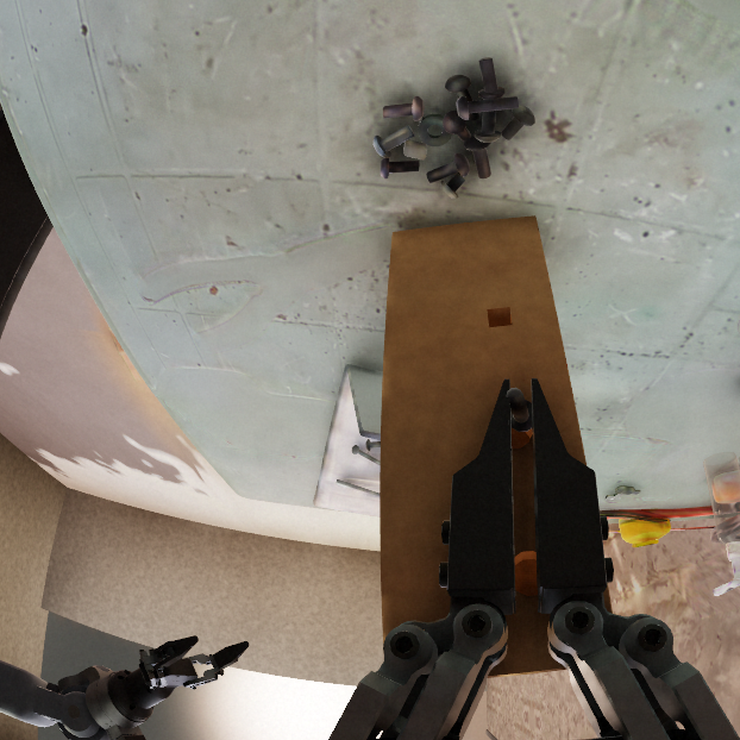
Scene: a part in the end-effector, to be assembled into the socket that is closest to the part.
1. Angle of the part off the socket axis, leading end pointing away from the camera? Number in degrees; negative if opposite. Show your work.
If it were straight, the part would be seen about 27° from end-on
It's seen about 14° from end-on
Its tail end leans 27 - 14 = 13° nearer to the camera, so its leading end points further from the camera
So: 13
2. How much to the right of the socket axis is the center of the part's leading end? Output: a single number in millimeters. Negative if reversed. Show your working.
Leading end at [521, 417], socket at [512, 429]
Gap along the axis ≈ 4.1 mm
Pushed straight in, it lands at [521, 423]
Its miss has a component of 9.4 px to the right
Scale that way ≈ 3.41 px/mm
Offset = 9.4 / 3.41 = 2.8 mm
So: 2.8
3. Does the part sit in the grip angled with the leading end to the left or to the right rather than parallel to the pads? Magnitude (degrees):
1° right
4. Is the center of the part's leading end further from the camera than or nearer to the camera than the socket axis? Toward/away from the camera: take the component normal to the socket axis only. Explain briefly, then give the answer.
Leading end at [521, 417], socket at [512, 429]
Gap along the axis ≈ 4.1 mm
Pushed straight in, it lands at [521, 423]
Its miss has a component of 5.8 px further from the camera
Scale that way ≈ 3.05 px/mm
Offset = 5.8 / 3.05 = 1.9 mm
So: Further
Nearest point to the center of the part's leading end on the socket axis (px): [512, 423]
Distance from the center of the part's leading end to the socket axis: 3.3 mm
